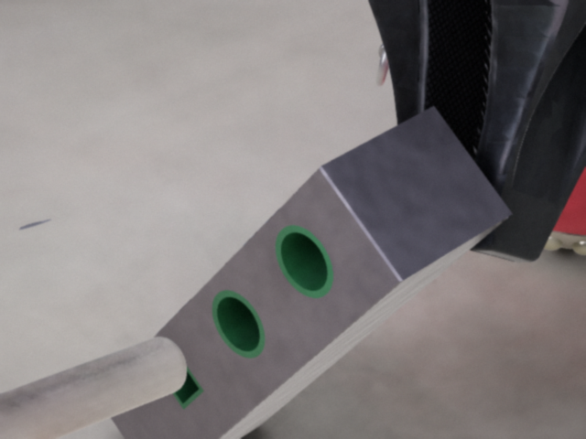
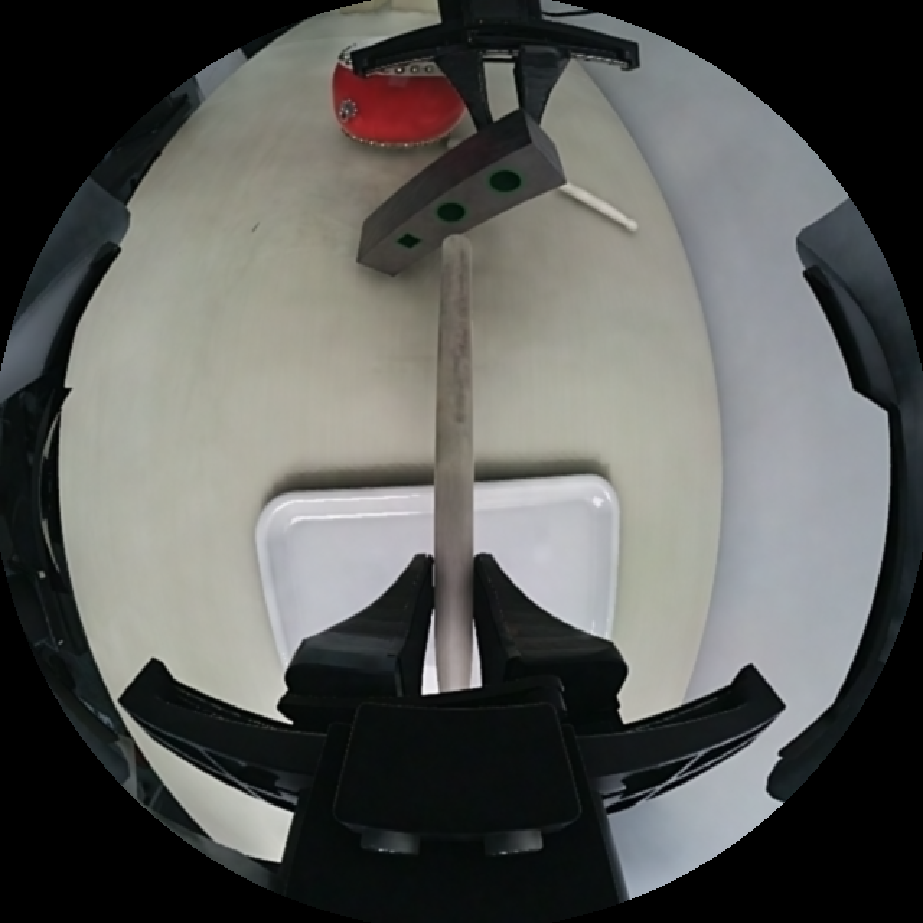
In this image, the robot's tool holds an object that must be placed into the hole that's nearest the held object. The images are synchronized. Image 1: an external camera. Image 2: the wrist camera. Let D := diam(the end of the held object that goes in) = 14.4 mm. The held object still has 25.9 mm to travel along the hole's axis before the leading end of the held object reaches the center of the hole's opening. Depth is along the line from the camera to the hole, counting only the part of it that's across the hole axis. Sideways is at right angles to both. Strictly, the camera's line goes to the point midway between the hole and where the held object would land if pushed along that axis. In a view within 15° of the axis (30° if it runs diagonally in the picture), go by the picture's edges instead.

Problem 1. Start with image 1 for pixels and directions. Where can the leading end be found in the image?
(171, 362)
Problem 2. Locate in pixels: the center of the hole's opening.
(238, 324)
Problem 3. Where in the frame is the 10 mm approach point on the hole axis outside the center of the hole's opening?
(210, 340)
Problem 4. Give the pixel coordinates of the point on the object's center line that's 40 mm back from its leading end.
(44, 410)
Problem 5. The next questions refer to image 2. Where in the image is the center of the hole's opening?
(451, 212)
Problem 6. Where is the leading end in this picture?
(456, 242)
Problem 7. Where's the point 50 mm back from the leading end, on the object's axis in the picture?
(455, 315)
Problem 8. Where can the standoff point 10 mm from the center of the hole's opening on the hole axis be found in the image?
(451, 224)
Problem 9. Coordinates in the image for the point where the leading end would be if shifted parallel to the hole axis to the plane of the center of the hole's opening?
(456, 209)
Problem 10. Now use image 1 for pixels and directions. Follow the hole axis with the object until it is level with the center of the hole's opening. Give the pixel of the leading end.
(245, 318)
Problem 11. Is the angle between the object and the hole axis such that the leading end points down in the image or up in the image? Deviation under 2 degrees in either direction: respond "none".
down
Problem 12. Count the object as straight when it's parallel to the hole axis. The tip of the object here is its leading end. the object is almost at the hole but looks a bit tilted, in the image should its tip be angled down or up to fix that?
its tip should be angled up.
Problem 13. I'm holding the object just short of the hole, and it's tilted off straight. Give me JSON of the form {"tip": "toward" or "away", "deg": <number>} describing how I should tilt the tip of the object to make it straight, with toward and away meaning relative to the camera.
{"tip": "toward", "deg": 5}
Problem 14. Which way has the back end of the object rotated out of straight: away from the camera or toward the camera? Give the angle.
Toward the camera, 5°
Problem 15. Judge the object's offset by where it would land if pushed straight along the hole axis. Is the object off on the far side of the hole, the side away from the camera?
No
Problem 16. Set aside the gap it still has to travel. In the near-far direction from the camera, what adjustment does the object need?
Move it farther from the camera.
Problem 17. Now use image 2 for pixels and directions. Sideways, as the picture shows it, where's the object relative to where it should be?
Too far right
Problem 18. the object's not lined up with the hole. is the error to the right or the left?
to the right
